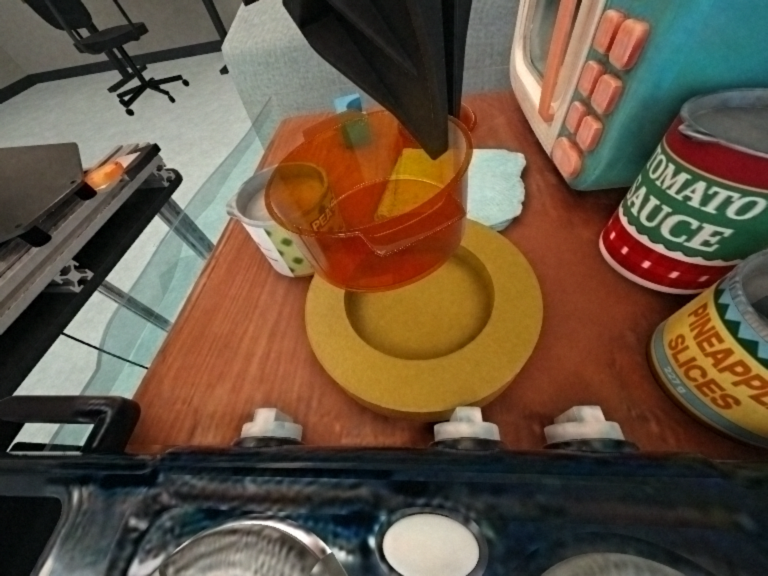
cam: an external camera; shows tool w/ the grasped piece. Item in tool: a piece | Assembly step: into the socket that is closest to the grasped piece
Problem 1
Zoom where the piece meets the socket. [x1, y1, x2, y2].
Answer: [250, 90, 560, 400]
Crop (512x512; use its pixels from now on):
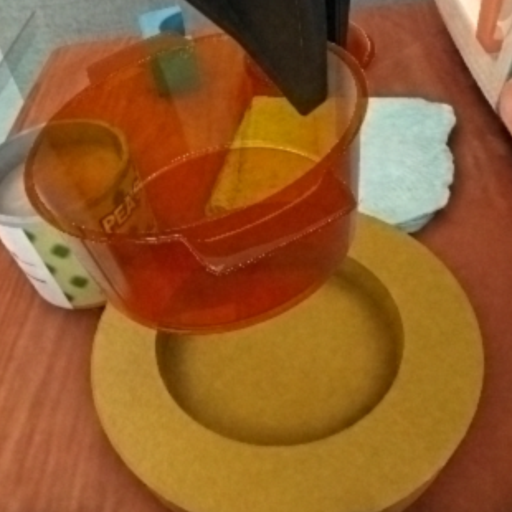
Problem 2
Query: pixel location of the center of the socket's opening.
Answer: (274, 328)
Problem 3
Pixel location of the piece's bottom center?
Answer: (219, 226)
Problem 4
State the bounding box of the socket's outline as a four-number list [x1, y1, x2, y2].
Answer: [155, 240, 403, 446]
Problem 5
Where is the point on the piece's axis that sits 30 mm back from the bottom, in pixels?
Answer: (193, 141)
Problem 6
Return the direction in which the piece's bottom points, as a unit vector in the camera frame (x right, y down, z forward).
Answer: [0.23, 0.58, 0.78]
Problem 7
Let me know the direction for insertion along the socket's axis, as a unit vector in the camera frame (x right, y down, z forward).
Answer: [0.14, 0.57, 0.81]
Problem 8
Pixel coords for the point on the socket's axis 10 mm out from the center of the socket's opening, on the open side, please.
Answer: (273, 311)
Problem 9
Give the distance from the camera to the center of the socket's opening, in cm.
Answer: 17.1 cm
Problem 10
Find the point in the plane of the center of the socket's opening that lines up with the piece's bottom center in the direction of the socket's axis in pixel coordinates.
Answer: (234, 302)
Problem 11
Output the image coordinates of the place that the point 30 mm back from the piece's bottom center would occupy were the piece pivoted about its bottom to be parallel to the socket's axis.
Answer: (202, 141)
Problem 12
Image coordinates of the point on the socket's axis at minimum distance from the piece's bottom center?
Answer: (267, 253)
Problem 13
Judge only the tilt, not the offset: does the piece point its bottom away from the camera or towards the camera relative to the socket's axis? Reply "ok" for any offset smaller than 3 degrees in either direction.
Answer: ok
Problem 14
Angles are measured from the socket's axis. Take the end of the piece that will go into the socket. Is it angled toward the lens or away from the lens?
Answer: Toward the lens
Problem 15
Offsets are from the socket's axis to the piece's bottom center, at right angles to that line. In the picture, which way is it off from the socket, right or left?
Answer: left
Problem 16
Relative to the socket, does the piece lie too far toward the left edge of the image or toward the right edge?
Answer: It lies too far toward the left edge.
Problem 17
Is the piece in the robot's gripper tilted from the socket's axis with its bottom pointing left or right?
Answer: right
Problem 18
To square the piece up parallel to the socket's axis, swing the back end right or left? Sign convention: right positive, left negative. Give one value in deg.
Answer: 5
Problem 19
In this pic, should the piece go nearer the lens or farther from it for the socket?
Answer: Nearer
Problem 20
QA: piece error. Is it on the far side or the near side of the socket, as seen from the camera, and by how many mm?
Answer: Far side, 14.7 mm
